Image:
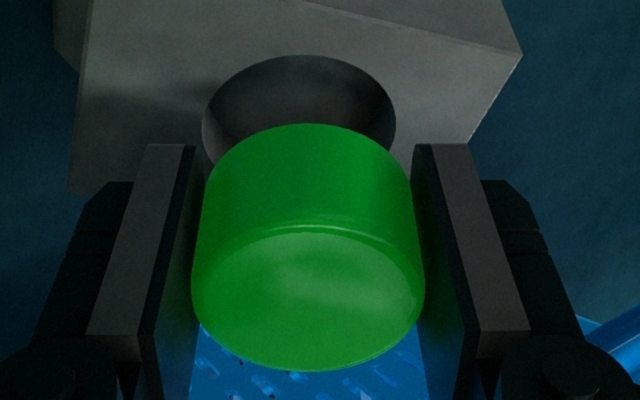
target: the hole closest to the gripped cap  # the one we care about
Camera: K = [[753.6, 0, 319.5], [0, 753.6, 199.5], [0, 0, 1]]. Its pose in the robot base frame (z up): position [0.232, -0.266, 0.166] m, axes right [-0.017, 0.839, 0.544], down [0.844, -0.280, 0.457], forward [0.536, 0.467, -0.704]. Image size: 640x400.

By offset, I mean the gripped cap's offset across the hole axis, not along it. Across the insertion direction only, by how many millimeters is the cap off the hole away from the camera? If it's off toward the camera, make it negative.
-1.6 mm

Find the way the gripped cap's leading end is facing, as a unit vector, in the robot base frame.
[-0.15, 0.53, -0.84]

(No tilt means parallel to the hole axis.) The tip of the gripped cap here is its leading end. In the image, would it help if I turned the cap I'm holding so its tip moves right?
No

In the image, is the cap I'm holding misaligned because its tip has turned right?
Yes

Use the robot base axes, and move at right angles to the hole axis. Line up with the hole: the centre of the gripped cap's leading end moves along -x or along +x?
+x

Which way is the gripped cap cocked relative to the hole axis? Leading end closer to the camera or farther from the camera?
Farther

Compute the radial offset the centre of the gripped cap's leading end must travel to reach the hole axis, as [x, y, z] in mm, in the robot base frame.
[1.6, -0.1, -0.5]
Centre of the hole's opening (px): (299, 133)
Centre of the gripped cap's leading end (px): (308, 208)
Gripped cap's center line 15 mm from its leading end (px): (308, 283)
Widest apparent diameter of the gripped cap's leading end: 208 px
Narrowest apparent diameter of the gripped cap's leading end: 155 px
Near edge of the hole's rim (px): (293, 54)
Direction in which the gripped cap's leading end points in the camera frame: [-0.01, -0.66, 0.75]
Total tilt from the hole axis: 7°
